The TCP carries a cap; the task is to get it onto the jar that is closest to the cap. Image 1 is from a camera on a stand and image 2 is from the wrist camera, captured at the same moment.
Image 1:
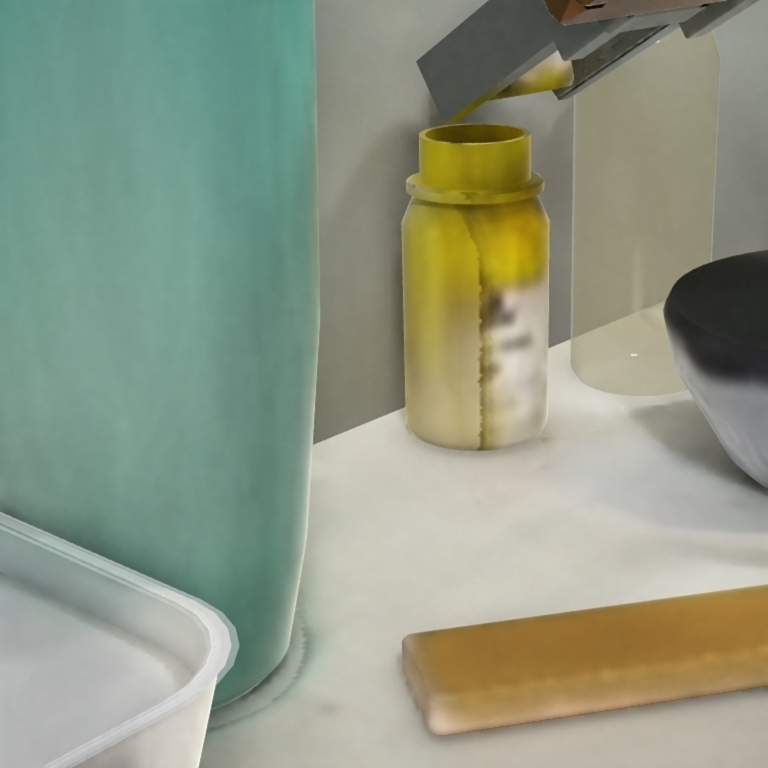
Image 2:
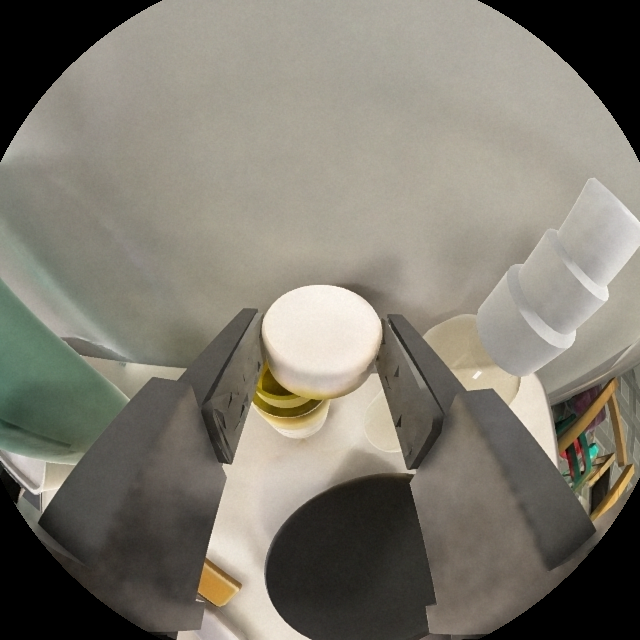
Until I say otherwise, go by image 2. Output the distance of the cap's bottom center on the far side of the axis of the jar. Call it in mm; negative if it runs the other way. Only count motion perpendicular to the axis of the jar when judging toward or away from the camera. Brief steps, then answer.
Image 2: bottom at x=320, y=353, jar at x=283, y=361
Image 1: bottom at x=508, y=95, jar at x=474, y=133
Let g be the gap along the axis, d the offset away from image 2's camera, and s the offset to the right in image 2
s ≈ 11.7 mm
In image 2 it looks -0.7 mm out along the axis: 0.42 g + 0.89 d - 0.16 s = -0.7
In image 1 it looks 8.8 mm out along the axis: 0.98 g + 0.1 d + 0.16 s = 8.8
Solving: g = 7.3 mm, d = -2.1 mm
Final answer: -2.1

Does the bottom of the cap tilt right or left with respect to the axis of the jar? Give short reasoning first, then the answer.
Bottom at x=320, y=353
10 mm back along its center line: x=322, y=330
If it were straight, that would be at x=321, y=336
The difference has a component of 1.3 px right
At about 3.84 px/mm, that's 1.3 / 3.84 = 0.3 mm
Its top leans asin(0.3 / 10) = 2° that way, so its bottom points left
Final answer: left

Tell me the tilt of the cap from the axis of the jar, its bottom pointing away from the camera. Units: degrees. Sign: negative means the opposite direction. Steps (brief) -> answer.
Bottom at x=320, y=353
10 mm back along its center line: x=322, y=330
If it were straight, that would be at x=321, y=336
The difference has a component of 6.4 px farther from the camera
At about 3.35 px/mm, that's 6.4 / 3.35 = 1.9 mm
Its top leans asin(1.9 / 10) = 11° that way, so its bottom points closer to the camera
Final answer: -11

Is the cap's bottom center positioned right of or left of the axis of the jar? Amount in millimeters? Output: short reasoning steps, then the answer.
Bottom at x=320, y=353, jar at x=283, y=361
Gap along the axis ≈ 7.3 mm
Pushed straight on, it lands at x=320, y=363
Its miss has a component of 36.5 px right
Scale that way ≈ 3.13 px/mm
Offset = 36.5 / 3.13 = 11.7 mm
Final answer: 11.7 mm right
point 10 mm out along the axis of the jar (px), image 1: x=474, y=90
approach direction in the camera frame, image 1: [0.03, 0.94, 0.34]
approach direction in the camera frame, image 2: [-0.02, 0.55, 0.84]
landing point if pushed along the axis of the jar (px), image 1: x=508, y=126

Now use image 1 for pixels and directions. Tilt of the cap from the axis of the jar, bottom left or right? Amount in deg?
8° right

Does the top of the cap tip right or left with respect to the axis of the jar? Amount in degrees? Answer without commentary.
8° left

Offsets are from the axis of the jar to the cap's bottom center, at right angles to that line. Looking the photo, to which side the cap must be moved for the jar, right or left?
Left
